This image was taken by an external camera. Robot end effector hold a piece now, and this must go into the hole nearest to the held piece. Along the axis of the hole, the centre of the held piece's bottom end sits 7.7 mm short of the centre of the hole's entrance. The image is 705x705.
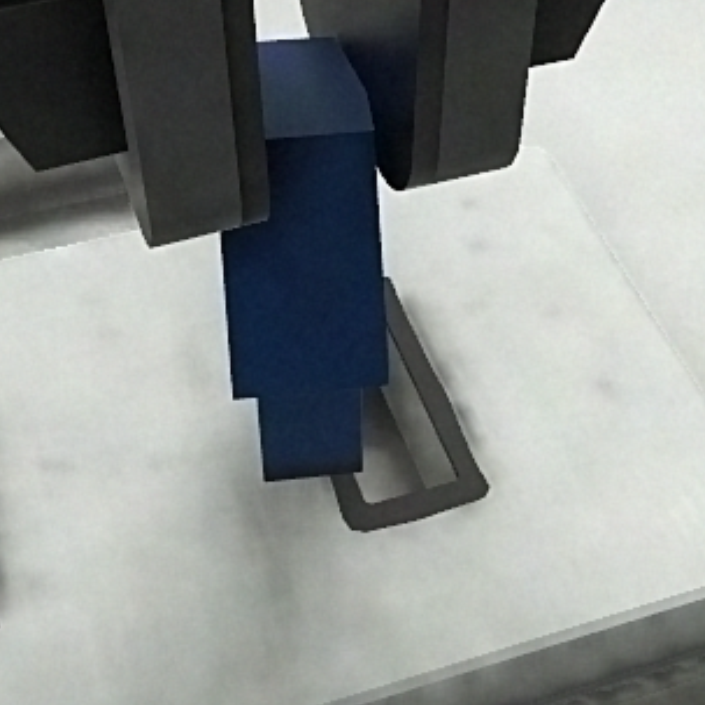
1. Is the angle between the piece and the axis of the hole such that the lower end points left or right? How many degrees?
right, 1°
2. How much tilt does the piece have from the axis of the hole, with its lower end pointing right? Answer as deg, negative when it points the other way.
1
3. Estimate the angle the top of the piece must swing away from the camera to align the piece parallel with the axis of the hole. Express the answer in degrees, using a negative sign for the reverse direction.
-1
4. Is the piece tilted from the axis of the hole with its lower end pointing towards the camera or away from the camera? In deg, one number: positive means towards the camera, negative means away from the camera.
1
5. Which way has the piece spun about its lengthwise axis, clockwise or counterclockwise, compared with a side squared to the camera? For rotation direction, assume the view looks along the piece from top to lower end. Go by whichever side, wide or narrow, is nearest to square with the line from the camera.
counterclockwise
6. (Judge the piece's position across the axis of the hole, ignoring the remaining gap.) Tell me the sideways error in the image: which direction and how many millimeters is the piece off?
Left, 5.3 mm
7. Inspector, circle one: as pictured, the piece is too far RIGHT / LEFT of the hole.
Left
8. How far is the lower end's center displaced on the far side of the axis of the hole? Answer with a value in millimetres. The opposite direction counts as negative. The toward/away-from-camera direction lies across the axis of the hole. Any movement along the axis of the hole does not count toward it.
-4.5
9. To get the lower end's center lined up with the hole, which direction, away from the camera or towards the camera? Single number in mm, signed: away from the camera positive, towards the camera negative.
4.5
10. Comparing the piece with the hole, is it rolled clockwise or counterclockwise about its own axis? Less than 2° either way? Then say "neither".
clockwise
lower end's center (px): (301, 376)
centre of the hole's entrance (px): (372, 396)
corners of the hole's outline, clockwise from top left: (290, 321), (378, 300), (463, 480), (365, 506)
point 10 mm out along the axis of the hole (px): (374, 308)
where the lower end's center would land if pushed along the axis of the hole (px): (303, 443)
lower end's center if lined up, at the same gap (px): (373, 329)
